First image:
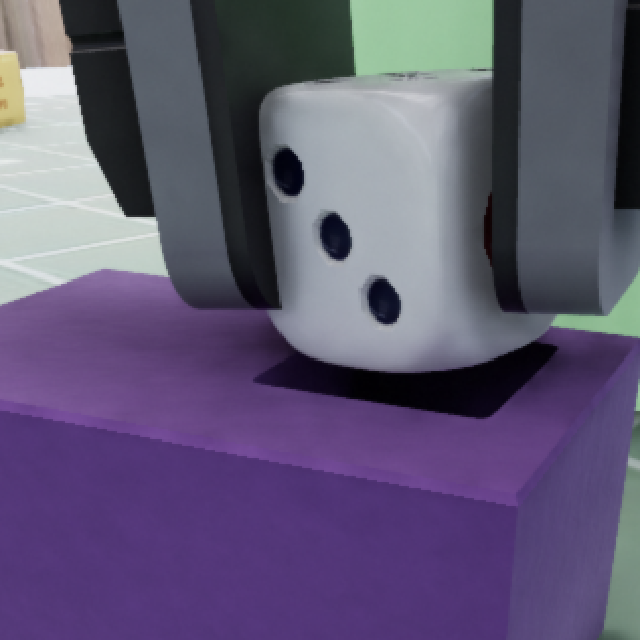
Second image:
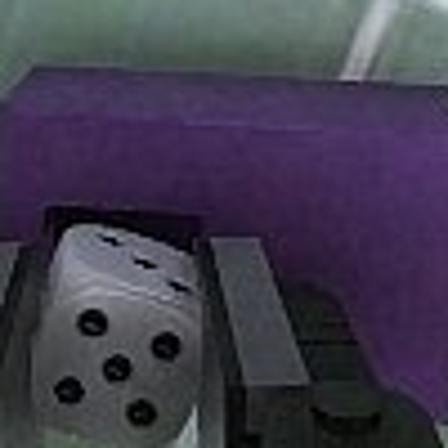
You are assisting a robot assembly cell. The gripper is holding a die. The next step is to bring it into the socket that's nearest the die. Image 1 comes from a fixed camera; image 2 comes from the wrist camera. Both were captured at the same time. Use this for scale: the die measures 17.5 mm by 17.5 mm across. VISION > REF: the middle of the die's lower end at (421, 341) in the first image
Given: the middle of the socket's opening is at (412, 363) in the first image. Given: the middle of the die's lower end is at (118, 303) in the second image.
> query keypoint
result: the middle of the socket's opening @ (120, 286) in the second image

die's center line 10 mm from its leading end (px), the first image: (413, 197)
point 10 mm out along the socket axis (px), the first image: (415, 220)
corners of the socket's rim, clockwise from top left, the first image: (246, 381), (354, 318), (562, 346), (488, 420)
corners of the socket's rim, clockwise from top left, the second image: (42, 205), (204, 215), (196, 365), (39, 354)
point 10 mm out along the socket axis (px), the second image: (111, 320)
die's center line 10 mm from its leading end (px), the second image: (118, 339)
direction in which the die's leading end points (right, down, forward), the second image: [0.01, -0.26, 0.96]
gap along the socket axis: 1 mm
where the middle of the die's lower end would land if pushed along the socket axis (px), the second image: (119, 299)
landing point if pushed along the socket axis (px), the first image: (420, 357)
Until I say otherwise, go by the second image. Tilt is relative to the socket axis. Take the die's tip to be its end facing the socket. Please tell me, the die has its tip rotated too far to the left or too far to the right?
Too far to the left.
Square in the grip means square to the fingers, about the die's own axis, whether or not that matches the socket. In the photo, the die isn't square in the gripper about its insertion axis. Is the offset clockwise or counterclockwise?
Clockwise
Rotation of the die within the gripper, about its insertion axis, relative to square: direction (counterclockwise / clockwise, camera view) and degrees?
clockwise, 20°
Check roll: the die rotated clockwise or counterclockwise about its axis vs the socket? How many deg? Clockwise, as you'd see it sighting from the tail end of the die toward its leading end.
16° clockwise
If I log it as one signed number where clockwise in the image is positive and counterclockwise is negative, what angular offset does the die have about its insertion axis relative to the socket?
16°
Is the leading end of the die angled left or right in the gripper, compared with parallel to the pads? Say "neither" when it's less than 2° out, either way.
neither
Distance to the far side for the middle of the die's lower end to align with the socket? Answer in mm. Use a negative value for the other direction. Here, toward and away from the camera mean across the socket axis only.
-2
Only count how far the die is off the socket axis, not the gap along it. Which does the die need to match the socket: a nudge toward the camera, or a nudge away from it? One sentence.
It needs a nudge toward the camera.
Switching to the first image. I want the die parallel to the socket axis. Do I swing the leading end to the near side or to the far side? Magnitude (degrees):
2° to the far side
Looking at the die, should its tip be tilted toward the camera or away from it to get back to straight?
away
